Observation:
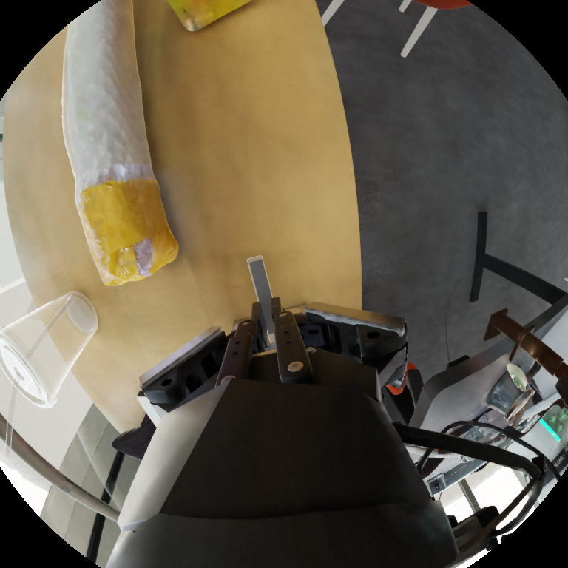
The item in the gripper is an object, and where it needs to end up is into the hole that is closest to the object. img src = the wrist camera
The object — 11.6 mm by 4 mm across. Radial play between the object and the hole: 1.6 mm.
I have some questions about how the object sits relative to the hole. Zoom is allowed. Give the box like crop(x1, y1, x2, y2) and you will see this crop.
crop(240, 280, 340, 380)
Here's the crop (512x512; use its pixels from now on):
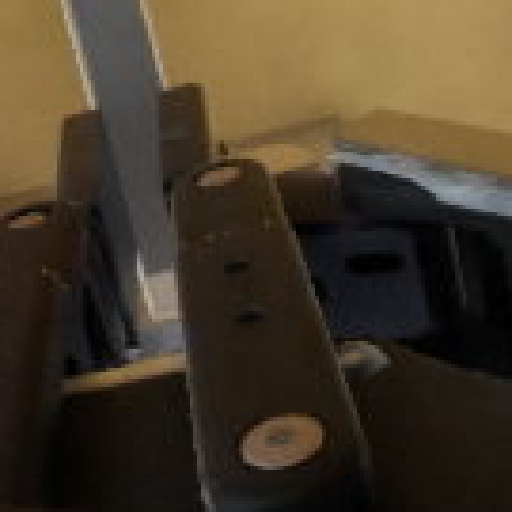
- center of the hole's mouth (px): [171, 336]
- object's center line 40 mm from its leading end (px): [121, 69]
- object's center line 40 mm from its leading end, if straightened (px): [121, 89]
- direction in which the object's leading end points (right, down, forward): [0.24, 0.96, 0.17]
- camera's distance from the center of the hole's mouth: 19.1 cm
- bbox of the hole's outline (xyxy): [125, 311, 219, 360]
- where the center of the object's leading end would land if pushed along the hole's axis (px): [194, 327]
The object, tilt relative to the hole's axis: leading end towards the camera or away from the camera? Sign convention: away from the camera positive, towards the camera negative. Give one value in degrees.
-13
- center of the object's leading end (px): [188, 310]
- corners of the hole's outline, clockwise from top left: [125, 333], [215, 311], [219, 339], [127, 360]
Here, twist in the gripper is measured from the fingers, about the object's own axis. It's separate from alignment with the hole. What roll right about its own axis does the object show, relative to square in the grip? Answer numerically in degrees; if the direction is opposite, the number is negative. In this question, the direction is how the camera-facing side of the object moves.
-1
